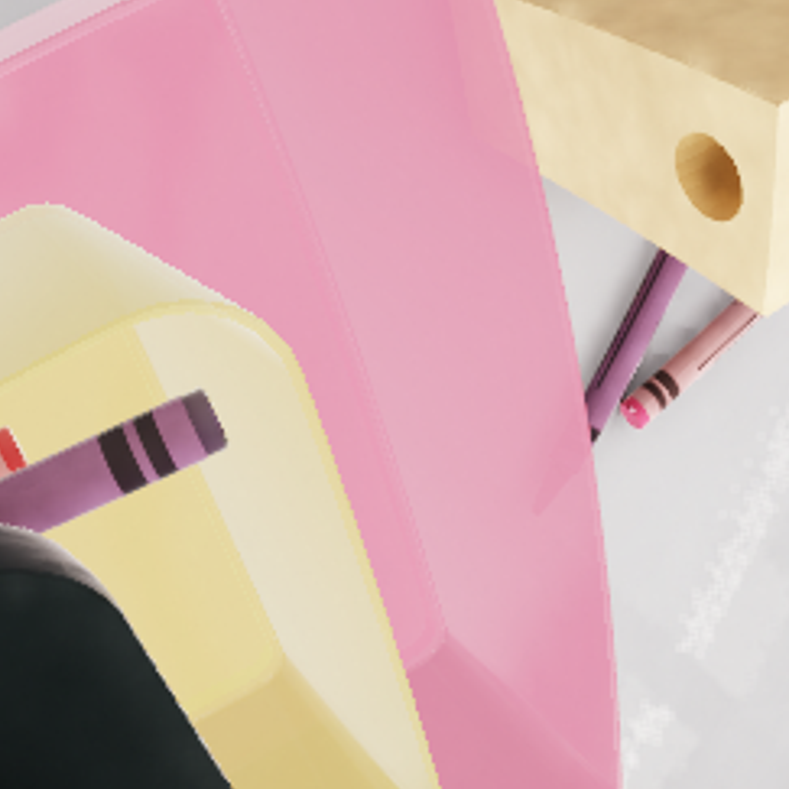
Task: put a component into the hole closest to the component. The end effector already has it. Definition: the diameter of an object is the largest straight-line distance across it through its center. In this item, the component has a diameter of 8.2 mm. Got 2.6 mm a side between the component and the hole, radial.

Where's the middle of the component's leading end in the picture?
(217, 416)
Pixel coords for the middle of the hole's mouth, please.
(708, 177)
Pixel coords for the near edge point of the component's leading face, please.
(216, 415)
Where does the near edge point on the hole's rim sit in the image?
(735, 163)
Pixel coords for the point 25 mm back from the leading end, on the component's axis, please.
(29, 501)
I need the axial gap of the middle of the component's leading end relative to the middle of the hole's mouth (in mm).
78 mm
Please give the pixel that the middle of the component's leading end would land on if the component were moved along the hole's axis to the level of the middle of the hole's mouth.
(687, 171)
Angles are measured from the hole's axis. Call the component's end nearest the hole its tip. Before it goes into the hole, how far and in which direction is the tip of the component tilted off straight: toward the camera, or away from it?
9° toward the camera
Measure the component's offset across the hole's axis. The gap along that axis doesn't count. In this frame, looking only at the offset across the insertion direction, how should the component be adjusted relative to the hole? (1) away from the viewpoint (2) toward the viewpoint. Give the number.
2
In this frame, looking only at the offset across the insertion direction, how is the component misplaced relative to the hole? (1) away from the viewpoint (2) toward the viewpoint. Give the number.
1
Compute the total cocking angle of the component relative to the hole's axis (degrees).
9°
